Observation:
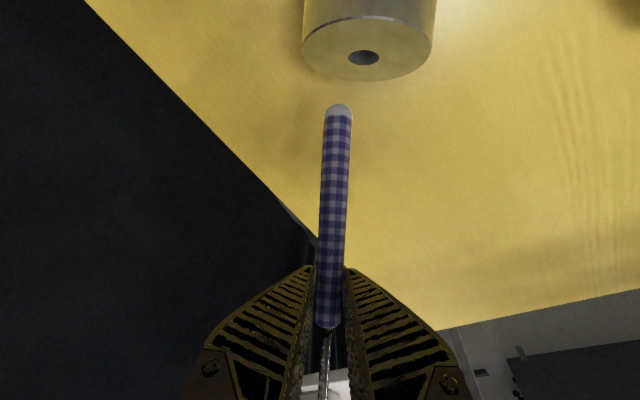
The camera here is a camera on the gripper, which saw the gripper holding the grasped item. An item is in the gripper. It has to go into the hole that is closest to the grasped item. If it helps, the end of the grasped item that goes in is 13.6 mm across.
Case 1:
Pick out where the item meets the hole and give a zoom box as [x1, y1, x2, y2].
[230, 40, 430, 240]
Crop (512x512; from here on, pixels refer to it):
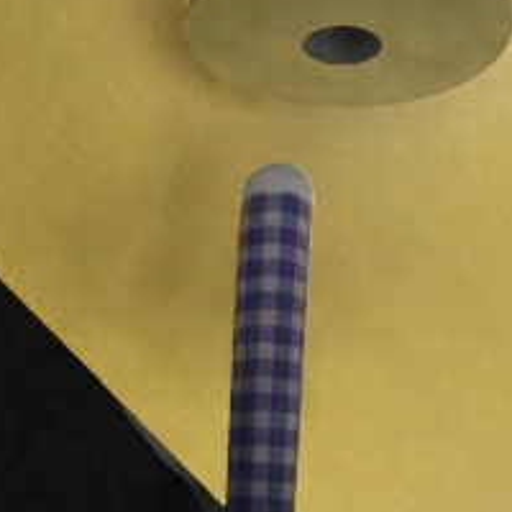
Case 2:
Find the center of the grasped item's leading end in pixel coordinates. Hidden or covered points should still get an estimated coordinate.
(278, 168)
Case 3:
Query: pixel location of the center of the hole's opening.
(341, 46)
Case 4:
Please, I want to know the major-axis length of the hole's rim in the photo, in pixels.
80 px
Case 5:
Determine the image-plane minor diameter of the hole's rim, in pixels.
39 px
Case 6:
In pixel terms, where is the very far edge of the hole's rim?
(338, 64)
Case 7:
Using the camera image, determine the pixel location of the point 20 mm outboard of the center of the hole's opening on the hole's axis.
(331, 158)
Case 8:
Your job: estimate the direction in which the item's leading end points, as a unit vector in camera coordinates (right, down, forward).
[0.06, -0.99, 0.15]
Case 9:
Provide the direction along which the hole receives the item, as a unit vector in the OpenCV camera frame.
[0.08, -0.99, -0.09]
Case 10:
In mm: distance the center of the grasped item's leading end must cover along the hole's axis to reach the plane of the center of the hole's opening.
23 mm
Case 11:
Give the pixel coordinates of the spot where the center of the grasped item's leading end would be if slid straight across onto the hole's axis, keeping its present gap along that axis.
(330, 174)
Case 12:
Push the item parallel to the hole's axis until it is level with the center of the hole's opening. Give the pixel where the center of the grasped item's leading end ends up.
(288, 38)
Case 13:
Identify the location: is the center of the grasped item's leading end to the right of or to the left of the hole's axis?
left
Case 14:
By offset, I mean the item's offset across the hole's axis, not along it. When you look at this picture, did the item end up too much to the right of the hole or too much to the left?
left
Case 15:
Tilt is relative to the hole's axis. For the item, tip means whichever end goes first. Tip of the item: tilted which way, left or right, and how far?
2° to the left
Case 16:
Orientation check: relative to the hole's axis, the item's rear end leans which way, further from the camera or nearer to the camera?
nearer
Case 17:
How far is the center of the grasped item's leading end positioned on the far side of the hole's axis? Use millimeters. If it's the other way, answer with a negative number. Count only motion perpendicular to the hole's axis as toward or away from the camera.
-2
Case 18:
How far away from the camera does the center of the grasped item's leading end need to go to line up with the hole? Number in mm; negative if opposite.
2
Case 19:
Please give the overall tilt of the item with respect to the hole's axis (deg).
14 deg
